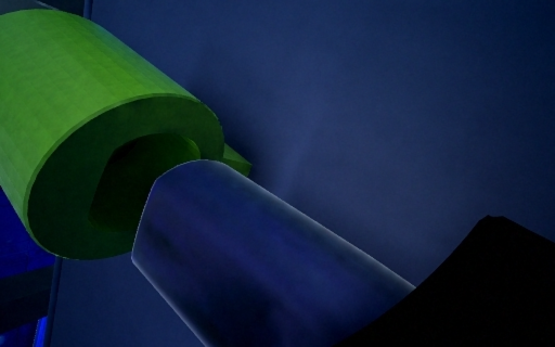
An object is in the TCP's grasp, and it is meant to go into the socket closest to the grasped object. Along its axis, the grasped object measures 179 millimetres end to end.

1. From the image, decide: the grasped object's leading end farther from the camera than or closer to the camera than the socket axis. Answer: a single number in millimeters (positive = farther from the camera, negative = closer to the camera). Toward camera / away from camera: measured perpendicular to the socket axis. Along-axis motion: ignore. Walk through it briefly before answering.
Leading end at (186, 212), socket at (149, 184)
Gap along the axis ≈ 14.1 mm
Pushed straight in, it lands at (157, 182)
Its miss has a component of 3.2 px farther from the camera
Scale that way ≈ 2.27 px/mm
Offset = 3.2 / 2.27 = 1.4 mm
So: 1.4
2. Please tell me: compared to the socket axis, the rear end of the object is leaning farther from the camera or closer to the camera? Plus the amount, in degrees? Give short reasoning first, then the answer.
If it were straight, the object would be seen about 59° from end-on
It's seen about 52° from end-on
Its rear end leans 59 - 52 = 7° closer to the camera, so its leading end points farther from the camera
So: 7° closer
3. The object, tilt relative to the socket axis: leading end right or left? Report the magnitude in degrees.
4° left
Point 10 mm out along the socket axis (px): (170, 206)
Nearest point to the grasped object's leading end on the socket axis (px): (179, 215)
